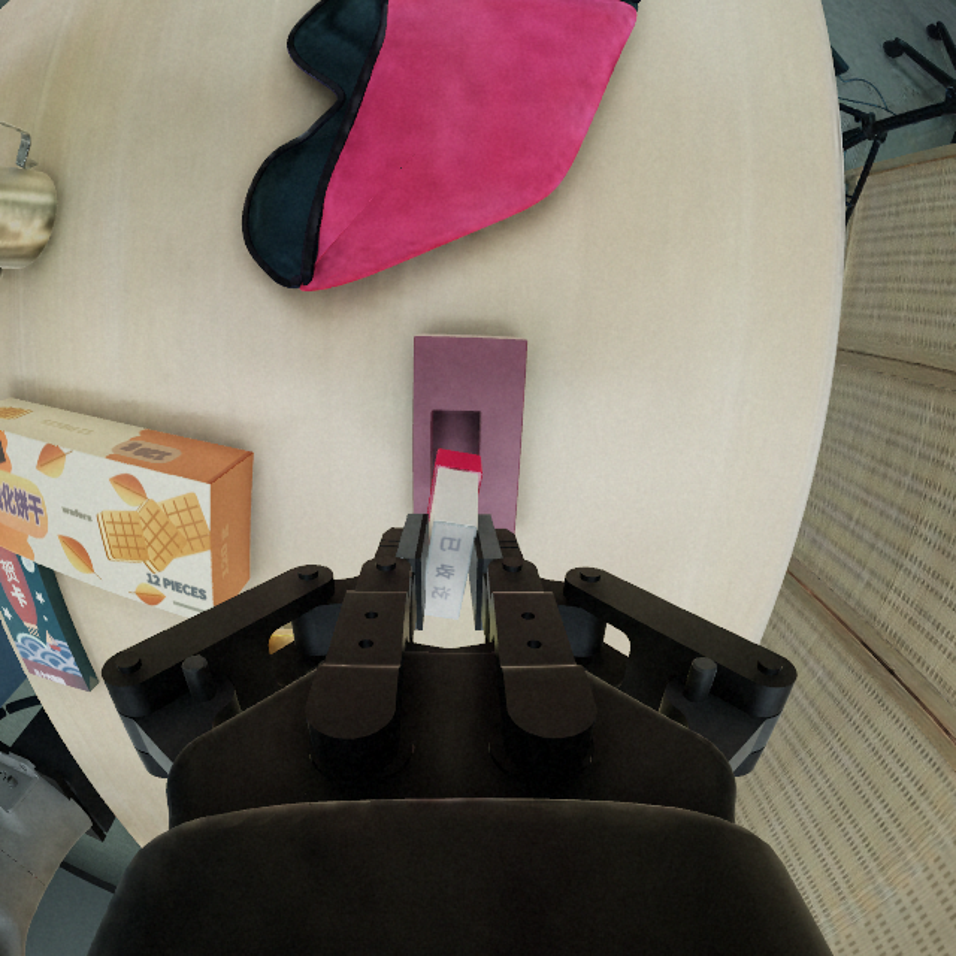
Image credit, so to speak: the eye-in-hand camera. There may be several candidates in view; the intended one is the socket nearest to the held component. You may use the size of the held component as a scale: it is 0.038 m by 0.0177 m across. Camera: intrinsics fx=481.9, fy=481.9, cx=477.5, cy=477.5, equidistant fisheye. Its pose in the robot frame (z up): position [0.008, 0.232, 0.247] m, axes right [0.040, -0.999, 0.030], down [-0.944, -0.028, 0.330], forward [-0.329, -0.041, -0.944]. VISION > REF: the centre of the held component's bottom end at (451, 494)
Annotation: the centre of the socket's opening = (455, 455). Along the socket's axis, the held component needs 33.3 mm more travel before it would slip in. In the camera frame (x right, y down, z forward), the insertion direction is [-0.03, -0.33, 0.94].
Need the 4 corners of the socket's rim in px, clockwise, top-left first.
(430, 409), (481, 411), (477, 499), (430, 497)
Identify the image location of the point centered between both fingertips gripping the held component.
(449, 550)
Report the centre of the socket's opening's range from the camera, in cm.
23.0 cm
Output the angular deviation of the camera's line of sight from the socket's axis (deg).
16.6 degrees
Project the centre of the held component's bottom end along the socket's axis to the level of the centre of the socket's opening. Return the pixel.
(453, 469)
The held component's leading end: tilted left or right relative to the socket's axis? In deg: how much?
Right, 0.2 degrees
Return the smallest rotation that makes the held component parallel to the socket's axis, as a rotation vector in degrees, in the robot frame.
[0, -1, 0]
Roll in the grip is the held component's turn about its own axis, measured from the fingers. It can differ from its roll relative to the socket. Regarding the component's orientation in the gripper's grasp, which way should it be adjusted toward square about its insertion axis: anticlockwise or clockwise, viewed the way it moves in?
Anticlockwise
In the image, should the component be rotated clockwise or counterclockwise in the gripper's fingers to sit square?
counterclockwise
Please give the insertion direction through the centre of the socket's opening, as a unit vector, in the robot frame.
[0.00, 0.00, -1.00]
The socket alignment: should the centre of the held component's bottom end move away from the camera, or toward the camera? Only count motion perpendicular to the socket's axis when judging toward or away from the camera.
Toward
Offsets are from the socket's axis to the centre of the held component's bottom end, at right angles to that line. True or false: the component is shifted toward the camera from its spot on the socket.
False
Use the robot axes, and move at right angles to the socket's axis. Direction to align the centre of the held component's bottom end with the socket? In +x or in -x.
+x
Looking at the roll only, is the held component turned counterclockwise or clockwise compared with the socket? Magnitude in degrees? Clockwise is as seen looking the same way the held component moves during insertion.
Clockwise, 8.4 degrees
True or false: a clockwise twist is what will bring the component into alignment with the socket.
False
